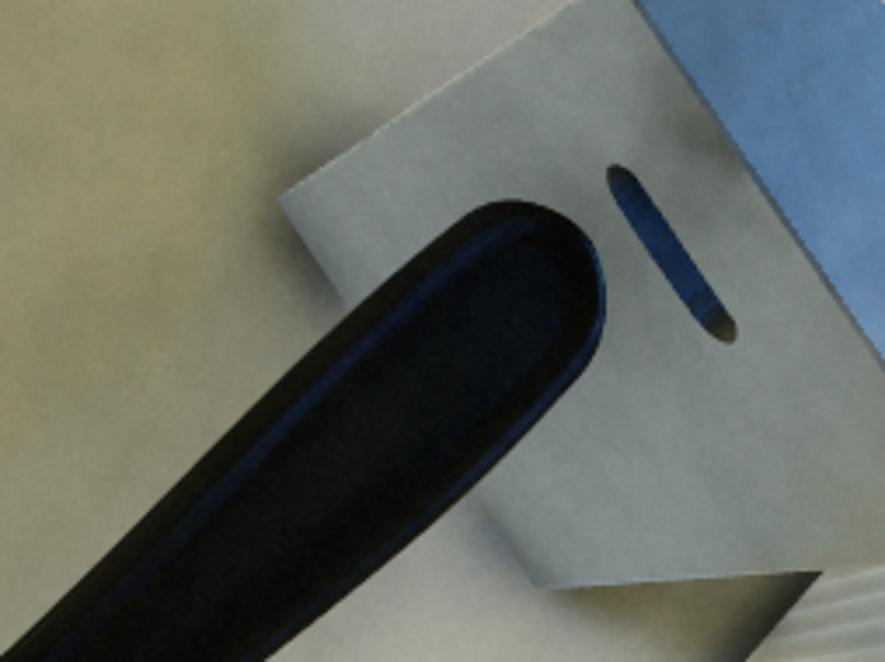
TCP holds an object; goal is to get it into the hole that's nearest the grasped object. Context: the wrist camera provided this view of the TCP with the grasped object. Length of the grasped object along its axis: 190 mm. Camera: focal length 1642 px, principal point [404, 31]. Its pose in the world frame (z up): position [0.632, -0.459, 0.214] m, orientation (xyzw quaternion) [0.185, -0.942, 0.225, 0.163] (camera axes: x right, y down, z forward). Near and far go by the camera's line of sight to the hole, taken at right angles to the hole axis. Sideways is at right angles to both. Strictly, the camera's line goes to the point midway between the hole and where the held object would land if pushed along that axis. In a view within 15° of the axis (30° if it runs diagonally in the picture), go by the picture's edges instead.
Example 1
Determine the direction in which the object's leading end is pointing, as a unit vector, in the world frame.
[-0.50, -0.87, 0.01]
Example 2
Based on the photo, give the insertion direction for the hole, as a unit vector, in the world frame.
[-0.55, -0.83, 0.00]
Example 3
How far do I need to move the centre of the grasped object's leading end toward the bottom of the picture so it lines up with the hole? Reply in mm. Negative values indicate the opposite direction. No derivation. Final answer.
6.9
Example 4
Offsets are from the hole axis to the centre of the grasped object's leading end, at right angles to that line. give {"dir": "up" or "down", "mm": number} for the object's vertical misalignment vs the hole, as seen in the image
{"dir": "up", "mm": 6.9}
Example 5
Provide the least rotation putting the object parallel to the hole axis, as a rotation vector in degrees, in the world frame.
[1, 0, -4]
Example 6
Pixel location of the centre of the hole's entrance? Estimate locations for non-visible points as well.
[669, 254]
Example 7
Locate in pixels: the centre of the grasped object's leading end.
[581, 237]
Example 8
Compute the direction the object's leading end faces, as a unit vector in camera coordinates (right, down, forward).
[0.68, -0.51, 0.52]
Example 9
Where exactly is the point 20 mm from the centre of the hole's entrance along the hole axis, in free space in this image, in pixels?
[538, 364]
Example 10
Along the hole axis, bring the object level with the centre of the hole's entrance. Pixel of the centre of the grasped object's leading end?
[626, 201]
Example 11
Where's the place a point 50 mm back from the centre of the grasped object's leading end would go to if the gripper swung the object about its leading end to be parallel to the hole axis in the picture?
[194, 545]
